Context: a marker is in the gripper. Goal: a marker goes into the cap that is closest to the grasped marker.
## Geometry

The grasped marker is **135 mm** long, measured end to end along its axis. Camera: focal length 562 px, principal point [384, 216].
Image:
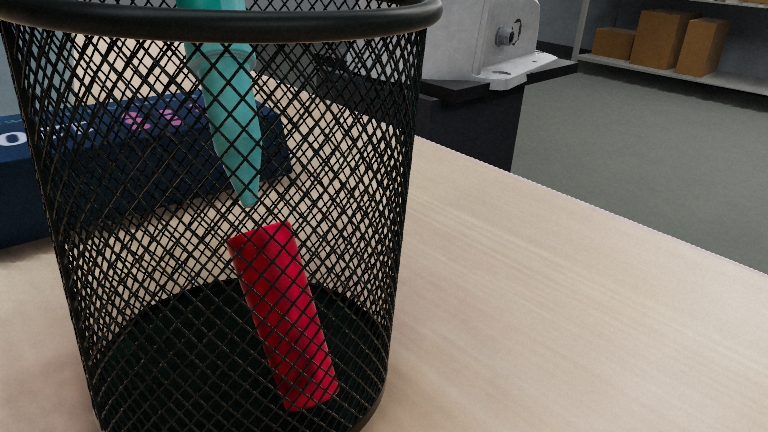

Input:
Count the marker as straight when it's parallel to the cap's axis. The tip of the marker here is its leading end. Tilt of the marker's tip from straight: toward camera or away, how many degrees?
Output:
Toward, 5.2°
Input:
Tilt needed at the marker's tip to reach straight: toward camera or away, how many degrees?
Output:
Away, 5.2°
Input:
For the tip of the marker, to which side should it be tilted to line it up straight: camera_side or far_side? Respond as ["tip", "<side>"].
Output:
["tip", "far_side"]
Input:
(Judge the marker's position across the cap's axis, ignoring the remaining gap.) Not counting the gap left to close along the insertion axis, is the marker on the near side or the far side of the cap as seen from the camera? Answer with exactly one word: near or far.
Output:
near
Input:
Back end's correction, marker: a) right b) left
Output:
b
